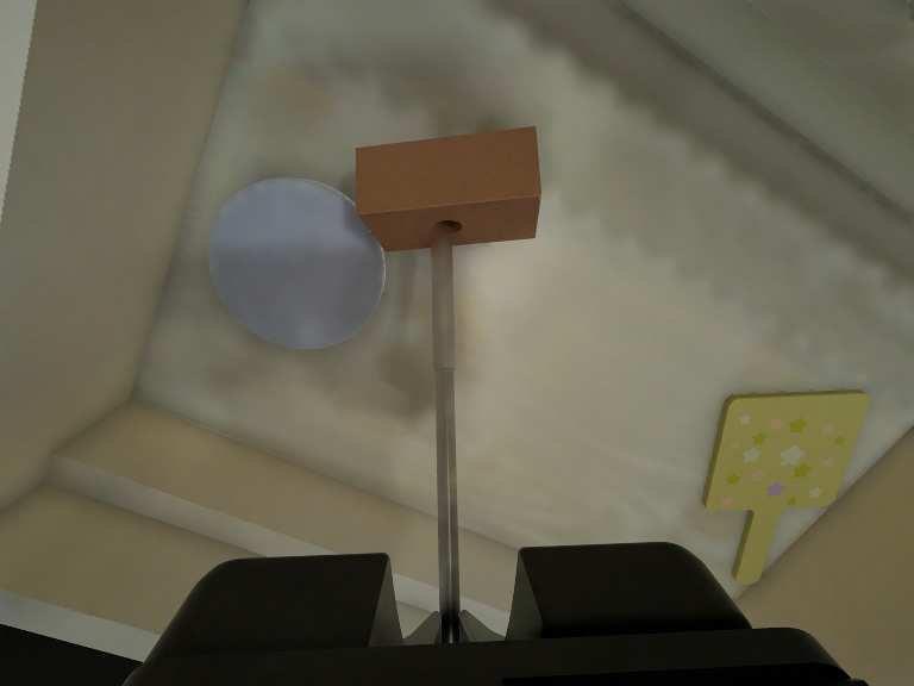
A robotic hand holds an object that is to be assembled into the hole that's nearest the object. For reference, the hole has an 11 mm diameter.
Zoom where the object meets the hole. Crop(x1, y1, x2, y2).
crop(380, 180, 520, 320)
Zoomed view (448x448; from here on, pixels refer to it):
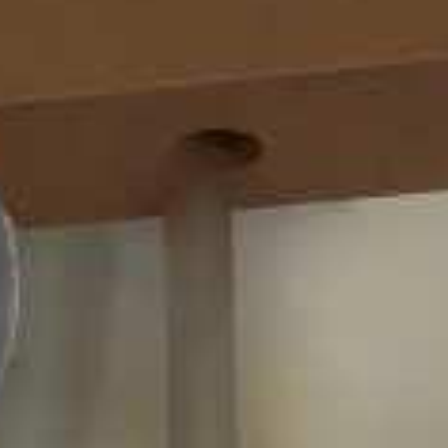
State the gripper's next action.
Shift the object 2 mm to the right and 6 mm nearer to the camera. Then guide it straight in.
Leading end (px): (197, 197)
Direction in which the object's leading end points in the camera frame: [-0.03, -0.98, 0.18]
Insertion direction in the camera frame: [-0.04, -0.98, 0.17]
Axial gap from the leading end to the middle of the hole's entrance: 3 mm
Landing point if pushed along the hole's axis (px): (196, 173)
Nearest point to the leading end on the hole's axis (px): (216, 175)
